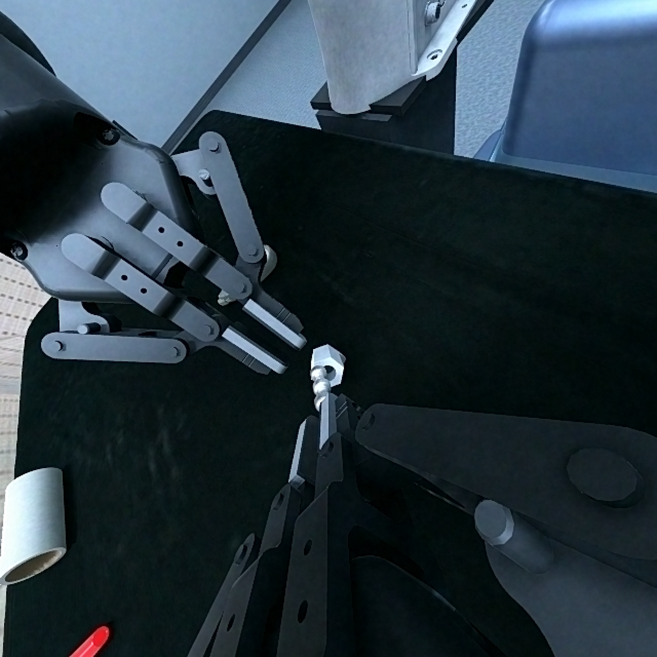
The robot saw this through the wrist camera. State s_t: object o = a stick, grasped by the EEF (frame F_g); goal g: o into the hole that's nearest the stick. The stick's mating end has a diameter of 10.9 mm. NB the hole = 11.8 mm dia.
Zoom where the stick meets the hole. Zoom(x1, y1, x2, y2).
zoom(260, 330, 370, 440)
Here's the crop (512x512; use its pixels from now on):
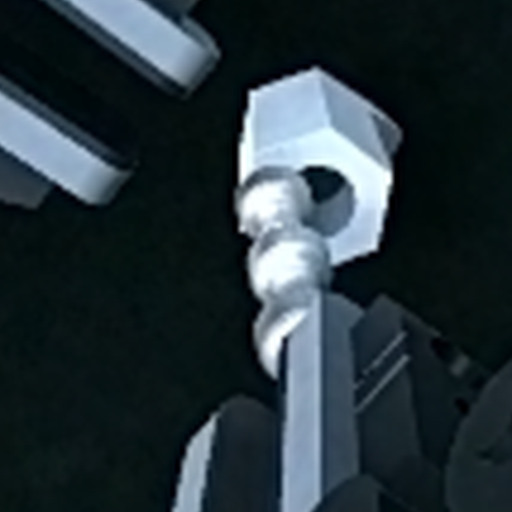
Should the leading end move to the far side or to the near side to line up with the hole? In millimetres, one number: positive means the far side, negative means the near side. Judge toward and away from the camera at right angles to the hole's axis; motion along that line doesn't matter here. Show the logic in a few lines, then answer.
Leading end at [272, 196], hole at [316, 203]
Gap along the axis ≈ 2.0 mm
Pushed straight in, it lands at [272, 191]
Its miss has a component of 17.2 px to the near side
Scale that way ≈ 6.31 px/mm
Offset = 17.2 / 6.31 = 2.7 mm
So: 2.7
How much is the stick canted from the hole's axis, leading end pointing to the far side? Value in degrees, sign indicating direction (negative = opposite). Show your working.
If it were straight, the stick would be seen about 22° from end-on
It's seen about 32° from end-on
Its tail end leans 32 - 22 = 10° to the far side, so its leading end points to the near side
So: -10
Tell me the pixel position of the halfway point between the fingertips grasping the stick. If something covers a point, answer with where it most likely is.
[334, 451]
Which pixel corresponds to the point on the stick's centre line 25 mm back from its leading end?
[297, 298]
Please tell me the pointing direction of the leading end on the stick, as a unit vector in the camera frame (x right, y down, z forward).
[-0.17, -0.35, 0.92]
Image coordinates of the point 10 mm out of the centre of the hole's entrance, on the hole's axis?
[321, 230]
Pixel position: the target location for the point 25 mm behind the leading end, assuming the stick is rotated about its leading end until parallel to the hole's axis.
[278, 272]
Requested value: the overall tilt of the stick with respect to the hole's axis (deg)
10°
